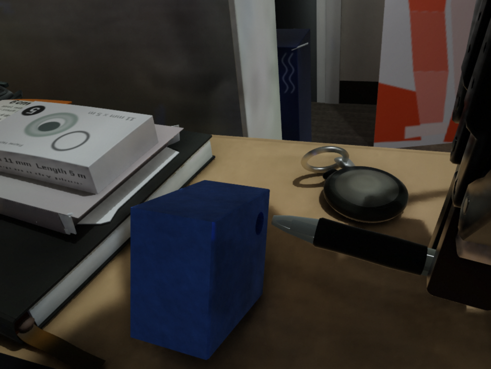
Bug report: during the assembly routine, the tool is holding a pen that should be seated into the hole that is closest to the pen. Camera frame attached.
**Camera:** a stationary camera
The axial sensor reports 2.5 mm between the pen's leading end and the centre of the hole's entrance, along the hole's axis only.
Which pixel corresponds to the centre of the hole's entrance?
[259, 223]
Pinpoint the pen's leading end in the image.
[272, 219]
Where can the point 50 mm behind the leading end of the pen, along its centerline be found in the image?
[407, 256]
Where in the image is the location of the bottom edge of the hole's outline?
[257, 235]
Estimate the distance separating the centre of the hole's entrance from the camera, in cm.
16.3 cm
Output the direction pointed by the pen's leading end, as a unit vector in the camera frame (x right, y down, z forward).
[-0.94, -0.24, 0.24]
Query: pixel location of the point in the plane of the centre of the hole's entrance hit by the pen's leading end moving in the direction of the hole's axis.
[266, 218]
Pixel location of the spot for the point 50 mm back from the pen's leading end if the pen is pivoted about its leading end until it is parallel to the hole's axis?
[411, 243]
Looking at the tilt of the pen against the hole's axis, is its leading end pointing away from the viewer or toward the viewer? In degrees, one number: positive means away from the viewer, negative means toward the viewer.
-7
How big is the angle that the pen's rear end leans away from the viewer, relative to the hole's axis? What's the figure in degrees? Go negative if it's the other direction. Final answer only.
7
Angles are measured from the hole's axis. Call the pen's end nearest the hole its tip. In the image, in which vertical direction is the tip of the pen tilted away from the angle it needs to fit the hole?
Up
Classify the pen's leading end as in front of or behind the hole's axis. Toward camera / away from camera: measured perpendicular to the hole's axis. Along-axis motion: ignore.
behind
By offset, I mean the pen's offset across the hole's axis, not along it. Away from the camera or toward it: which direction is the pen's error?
Away from the camera.
